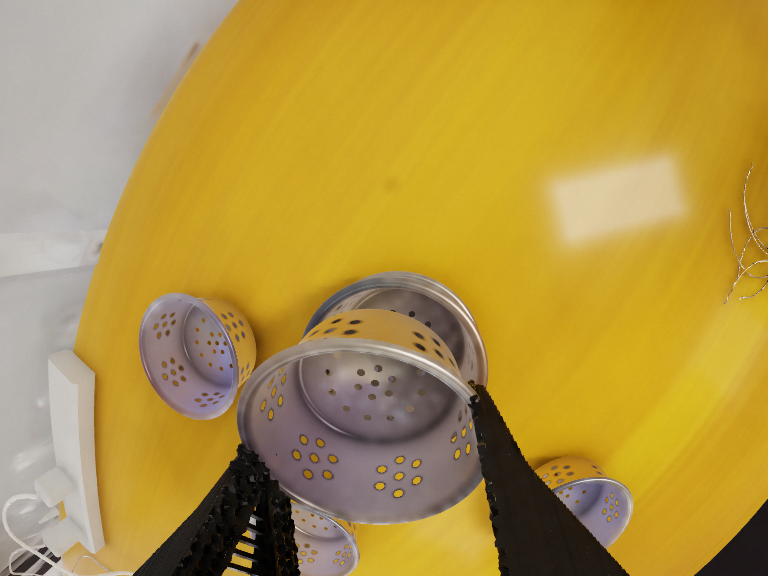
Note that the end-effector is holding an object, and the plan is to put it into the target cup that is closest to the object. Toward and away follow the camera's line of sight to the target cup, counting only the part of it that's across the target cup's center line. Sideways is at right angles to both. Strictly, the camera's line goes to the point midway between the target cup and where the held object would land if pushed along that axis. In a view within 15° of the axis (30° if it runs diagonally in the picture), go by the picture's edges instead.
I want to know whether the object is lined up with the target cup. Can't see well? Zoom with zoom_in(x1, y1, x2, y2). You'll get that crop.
zoom_in(260, 230, 580, 550)
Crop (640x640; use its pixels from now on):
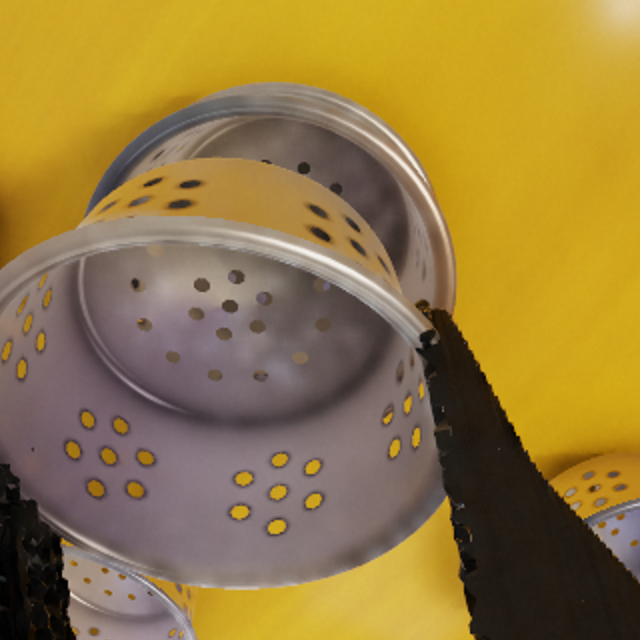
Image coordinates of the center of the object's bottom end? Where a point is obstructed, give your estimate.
(230, 304)
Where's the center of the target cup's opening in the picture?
(260, 291)
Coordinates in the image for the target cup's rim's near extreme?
(332, 127)
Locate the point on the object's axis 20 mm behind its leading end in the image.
(215, 377)
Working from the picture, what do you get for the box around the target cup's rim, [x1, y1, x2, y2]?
[90, 114, 439, 440]
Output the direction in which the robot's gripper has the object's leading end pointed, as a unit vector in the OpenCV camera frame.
[0.10, -0.35, 0.93]
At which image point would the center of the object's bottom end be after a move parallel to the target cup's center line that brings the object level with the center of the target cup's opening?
(238, 287)
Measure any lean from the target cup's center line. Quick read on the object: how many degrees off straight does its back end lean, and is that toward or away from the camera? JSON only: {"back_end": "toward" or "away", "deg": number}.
{"back_end": "away", "deg": 11}
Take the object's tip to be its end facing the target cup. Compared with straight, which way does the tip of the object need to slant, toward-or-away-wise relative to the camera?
Away from the camera
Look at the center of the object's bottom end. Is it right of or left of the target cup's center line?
left
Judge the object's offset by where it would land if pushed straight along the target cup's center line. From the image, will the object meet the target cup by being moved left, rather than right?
No
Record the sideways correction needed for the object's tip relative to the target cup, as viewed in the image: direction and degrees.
Right, 8°
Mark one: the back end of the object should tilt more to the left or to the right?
left
